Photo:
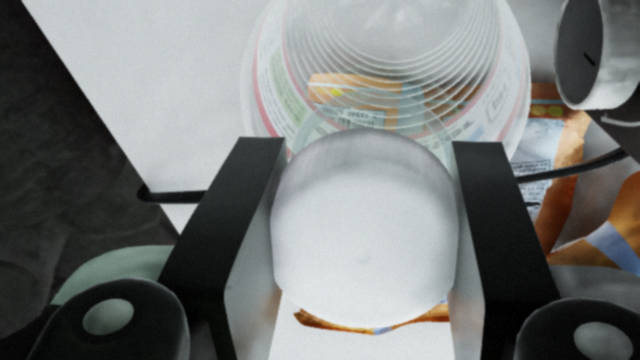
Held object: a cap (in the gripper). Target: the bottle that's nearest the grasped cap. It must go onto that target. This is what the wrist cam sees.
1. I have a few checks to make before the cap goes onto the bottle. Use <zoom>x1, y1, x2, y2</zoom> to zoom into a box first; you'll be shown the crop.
<zoom>200, 0, 520, 320</zoom>
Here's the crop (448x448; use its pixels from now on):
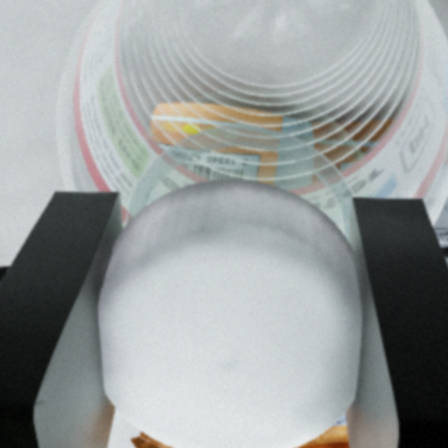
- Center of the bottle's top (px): [241, 242]
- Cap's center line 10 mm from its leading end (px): [227, 353]
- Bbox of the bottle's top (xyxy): [124, 129, 362, 340]
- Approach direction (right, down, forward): [0.14, -0.48, 0.87]
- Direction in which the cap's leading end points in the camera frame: [0.10, -0.49, 0.87]
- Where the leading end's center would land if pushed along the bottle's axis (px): [237, 244]
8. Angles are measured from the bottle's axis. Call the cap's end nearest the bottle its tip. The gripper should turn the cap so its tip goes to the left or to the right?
So the tip goes to the right.
